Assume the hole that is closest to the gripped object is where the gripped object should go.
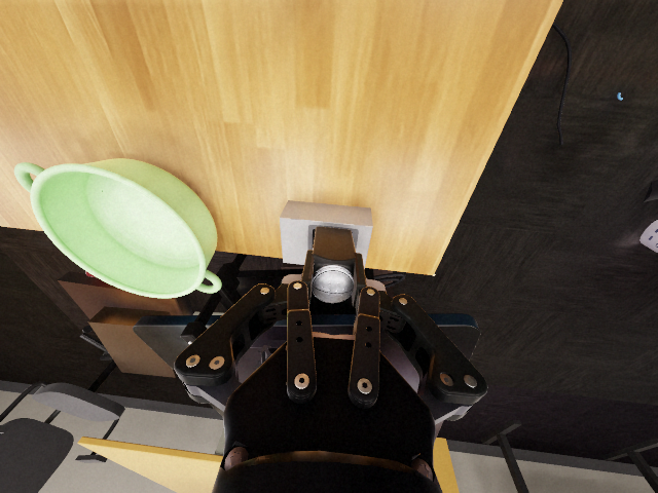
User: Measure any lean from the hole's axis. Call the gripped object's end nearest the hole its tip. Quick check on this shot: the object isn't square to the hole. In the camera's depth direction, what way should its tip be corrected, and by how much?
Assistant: Toward the camera, 8°
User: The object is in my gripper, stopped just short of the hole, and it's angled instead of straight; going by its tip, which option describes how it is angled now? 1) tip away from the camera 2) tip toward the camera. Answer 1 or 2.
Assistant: 1
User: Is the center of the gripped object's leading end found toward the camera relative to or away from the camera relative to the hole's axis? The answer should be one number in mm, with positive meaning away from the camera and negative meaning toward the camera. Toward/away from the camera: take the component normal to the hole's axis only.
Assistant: -6.9
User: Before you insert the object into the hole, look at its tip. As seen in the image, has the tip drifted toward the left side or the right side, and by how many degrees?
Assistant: The left side, 4 degrees
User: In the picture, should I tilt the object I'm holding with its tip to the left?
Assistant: No
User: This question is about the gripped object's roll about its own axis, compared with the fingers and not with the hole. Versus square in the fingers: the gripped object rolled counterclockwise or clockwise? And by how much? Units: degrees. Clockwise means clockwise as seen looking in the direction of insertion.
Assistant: 2° clockwise
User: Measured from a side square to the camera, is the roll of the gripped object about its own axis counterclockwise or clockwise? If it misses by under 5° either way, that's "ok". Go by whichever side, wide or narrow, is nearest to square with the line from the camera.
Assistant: Clockwise
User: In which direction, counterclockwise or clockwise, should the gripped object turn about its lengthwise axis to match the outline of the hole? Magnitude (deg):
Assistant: 3° counterclockwise
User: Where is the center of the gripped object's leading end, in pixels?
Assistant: (331, 243)
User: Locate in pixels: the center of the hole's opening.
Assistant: (331, 247)
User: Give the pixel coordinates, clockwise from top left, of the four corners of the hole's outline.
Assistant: (312, 228), (354, 232), (349, 264), (311, 260)
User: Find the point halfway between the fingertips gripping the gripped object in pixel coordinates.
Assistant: (333, 260)
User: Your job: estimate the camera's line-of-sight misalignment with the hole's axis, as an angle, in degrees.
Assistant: 37
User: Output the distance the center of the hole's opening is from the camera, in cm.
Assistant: 23.0 cm
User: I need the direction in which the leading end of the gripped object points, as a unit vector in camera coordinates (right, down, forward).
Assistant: [0.00, -0.49, 0.87]
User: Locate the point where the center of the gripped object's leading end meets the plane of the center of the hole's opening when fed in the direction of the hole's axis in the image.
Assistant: (331, 241)
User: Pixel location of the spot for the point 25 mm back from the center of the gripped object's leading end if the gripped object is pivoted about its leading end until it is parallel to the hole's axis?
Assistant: (329, 260)
